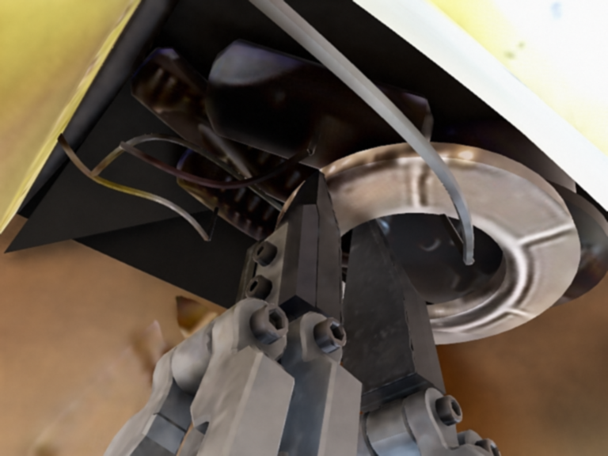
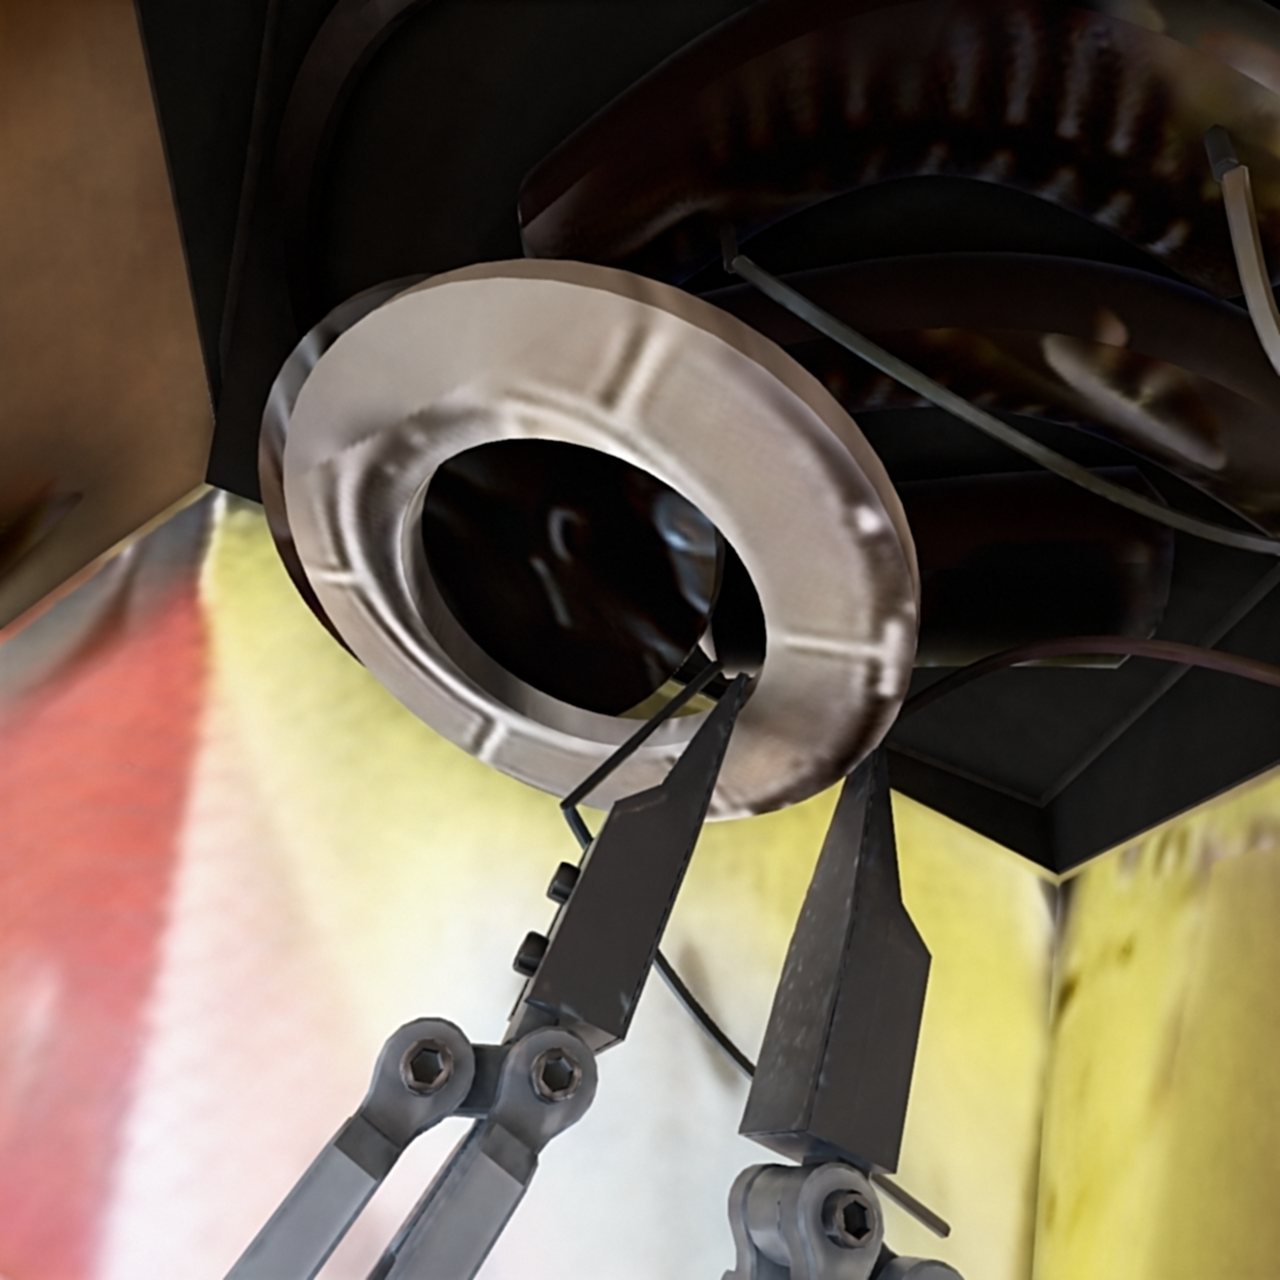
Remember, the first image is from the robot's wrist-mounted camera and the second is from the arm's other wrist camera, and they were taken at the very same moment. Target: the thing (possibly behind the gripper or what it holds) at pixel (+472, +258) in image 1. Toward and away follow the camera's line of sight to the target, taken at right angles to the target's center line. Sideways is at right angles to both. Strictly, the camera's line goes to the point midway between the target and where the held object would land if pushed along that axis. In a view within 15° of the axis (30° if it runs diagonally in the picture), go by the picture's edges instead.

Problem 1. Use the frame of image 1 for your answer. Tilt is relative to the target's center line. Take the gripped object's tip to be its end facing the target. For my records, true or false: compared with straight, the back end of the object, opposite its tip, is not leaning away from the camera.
True
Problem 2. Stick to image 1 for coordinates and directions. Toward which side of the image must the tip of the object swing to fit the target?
Right
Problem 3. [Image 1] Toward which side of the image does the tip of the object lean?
Left
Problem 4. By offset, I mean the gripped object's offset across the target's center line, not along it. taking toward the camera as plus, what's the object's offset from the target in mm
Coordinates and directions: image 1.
+12.9 mm
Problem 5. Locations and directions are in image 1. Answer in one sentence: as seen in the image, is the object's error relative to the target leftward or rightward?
Its error is leftward.
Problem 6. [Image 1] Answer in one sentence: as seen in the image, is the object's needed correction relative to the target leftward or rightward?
Its needed correction is rightward.
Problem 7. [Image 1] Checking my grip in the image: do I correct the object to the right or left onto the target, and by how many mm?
Right, 21.7 mm
